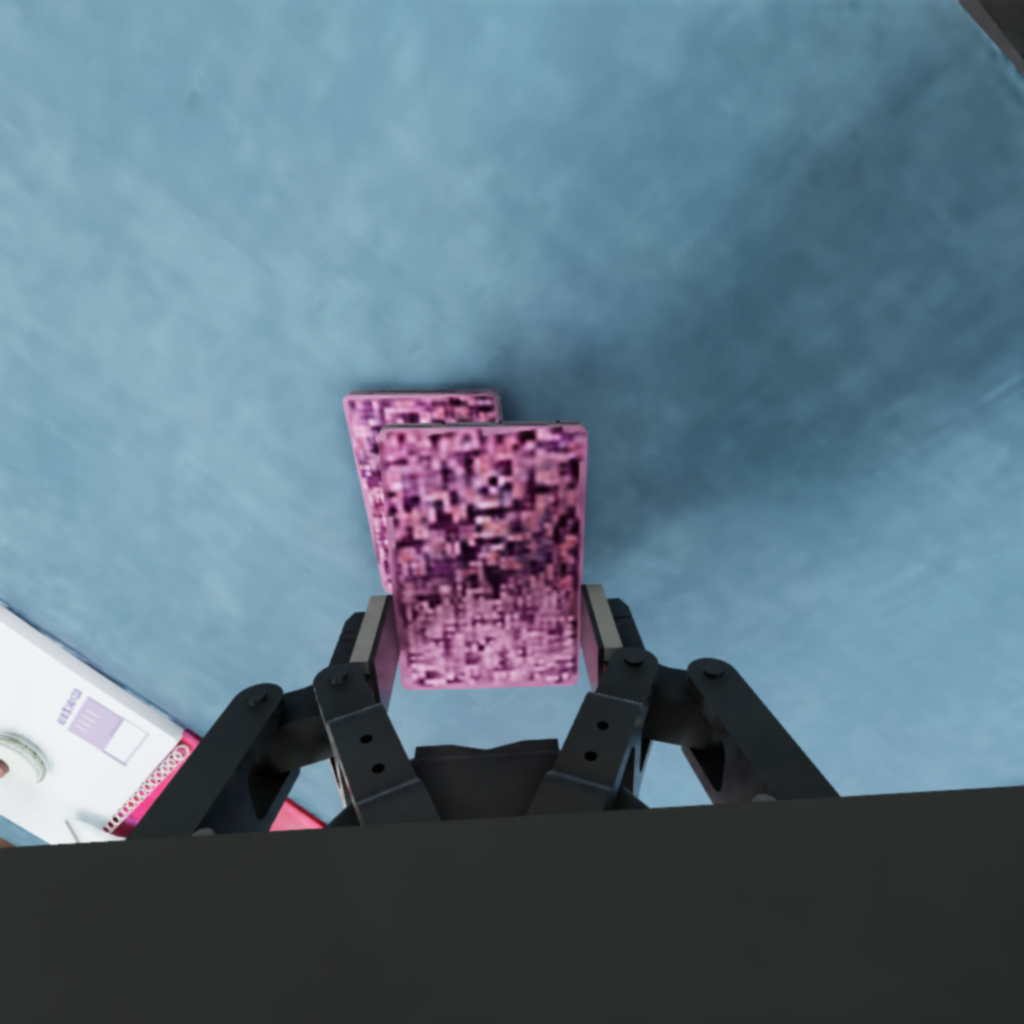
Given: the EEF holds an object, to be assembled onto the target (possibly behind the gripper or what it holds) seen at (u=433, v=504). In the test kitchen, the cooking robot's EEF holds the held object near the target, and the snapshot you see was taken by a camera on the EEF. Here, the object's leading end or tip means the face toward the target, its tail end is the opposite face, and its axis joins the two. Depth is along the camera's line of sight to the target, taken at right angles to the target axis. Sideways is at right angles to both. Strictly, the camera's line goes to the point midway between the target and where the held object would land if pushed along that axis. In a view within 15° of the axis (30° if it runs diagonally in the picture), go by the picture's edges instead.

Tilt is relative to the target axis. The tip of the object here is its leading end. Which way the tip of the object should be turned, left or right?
It should be turned to the right.

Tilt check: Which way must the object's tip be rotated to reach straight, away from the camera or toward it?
The tip must be rotated 13° toward the camera.

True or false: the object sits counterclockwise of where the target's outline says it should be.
False.

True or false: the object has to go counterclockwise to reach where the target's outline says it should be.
True.

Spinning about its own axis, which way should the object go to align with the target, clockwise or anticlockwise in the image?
It should go anticlockwise.

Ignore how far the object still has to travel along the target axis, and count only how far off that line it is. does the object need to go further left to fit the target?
yes

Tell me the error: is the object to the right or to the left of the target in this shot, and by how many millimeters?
To the right, 25.8 millimeters

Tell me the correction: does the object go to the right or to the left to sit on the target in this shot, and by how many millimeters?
To the left, 25.8 millimeters

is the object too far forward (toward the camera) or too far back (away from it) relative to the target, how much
too far forward, 22.0 mm

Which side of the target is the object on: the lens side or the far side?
the lens side

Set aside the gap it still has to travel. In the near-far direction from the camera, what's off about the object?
It's too near the camera.
